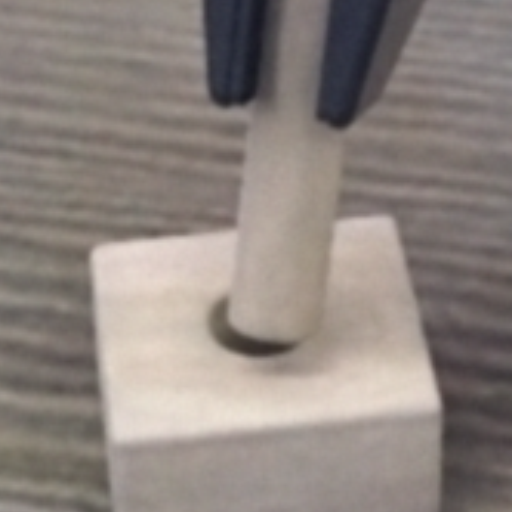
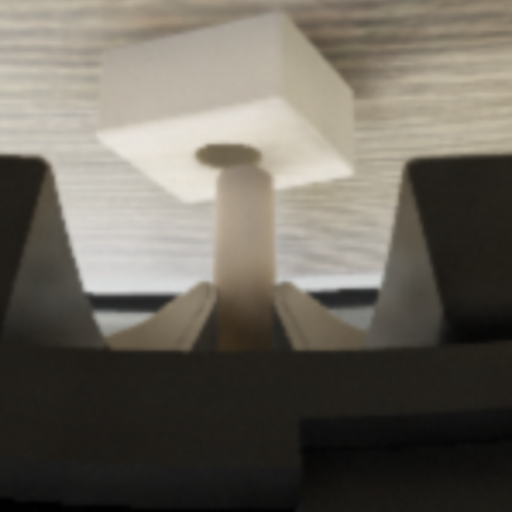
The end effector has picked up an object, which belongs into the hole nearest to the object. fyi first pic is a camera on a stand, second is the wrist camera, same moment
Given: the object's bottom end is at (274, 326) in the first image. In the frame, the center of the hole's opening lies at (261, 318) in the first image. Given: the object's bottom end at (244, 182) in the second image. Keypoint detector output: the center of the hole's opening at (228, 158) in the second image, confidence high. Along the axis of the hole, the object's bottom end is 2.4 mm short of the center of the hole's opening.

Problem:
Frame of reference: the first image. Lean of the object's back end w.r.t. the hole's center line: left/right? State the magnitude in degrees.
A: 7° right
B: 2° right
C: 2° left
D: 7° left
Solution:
A
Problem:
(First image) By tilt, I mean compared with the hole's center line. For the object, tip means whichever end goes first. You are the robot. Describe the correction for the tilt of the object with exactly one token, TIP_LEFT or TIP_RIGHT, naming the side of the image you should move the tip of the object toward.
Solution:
TIP_RIGHT
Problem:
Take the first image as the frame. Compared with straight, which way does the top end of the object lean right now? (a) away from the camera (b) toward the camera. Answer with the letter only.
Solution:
a
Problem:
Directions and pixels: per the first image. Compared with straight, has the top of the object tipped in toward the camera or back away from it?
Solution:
It has tipped 20 degrees back away from the camera.
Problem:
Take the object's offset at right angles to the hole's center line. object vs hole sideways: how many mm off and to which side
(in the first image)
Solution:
1.2 mm, right
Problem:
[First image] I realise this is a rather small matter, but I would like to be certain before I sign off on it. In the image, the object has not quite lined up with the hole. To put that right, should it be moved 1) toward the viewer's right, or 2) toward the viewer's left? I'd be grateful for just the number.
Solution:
2
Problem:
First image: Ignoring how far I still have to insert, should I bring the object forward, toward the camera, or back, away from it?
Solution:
I should bring it back.
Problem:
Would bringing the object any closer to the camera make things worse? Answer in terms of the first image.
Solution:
Yes
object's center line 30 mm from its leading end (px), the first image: (309, 15)
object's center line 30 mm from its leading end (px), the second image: (243, 339)
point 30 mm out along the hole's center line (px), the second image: (224, 349)
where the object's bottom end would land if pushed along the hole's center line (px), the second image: (245, 167)
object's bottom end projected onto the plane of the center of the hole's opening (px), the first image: (274, 346)
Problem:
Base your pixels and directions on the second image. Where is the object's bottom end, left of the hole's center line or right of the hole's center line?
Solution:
right
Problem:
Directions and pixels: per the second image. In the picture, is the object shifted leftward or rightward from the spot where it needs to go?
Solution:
It's shifted rightward.
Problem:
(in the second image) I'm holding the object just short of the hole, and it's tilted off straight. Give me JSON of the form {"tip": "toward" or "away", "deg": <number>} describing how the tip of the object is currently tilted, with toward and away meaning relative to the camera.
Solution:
{"tip": "away", "deg": 21}
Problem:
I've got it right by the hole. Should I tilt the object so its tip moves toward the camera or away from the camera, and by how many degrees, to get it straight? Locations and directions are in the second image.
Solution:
Tip toward the camera, 21°
